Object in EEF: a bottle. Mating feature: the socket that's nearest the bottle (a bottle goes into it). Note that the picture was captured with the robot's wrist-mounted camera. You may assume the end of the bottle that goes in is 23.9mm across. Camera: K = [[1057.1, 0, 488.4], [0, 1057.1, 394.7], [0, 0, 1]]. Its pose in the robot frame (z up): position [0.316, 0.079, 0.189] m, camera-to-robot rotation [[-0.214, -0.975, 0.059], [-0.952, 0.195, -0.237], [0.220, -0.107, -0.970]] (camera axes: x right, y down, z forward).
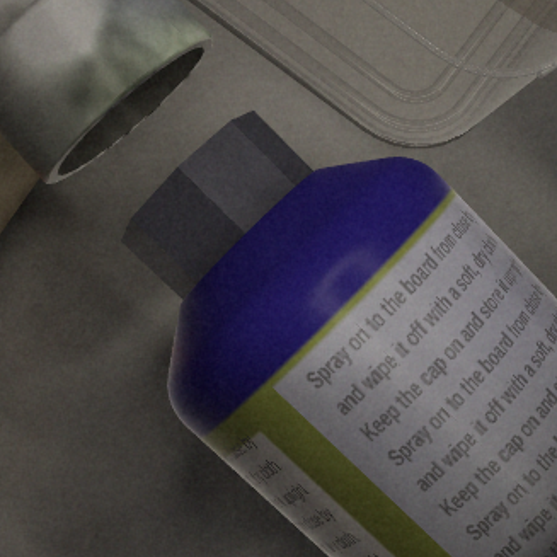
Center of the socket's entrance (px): [131, 111]
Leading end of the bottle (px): [187, 175]
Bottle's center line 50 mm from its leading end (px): [439, 423]
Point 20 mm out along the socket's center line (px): [231, 219]
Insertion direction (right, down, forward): [-0.64, -0.72, -0.27]
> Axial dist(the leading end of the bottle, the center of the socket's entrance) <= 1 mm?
No
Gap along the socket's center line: 11.7 mm
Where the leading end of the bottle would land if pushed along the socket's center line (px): [125, 108]
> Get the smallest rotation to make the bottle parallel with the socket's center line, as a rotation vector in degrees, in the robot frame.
[3, -3, -2]
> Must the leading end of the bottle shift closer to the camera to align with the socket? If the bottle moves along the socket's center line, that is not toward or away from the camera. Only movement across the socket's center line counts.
No
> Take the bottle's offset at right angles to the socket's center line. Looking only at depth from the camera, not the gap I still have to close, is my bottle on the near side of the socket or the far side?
It's on the near side.
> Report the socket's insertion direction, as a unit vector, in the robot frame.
[0.82, 0.53, 0.20]
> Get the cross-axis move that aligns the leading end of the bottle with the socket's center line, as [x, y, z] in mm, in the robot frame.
[1.7, -0.5, -5.6]
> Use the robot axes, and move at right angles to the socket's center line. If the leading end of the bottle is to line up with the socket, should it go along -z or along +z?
-z
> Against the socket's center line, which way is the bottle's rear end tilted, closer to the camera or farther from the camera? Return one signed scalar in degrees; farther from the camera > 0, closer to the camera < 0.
-4
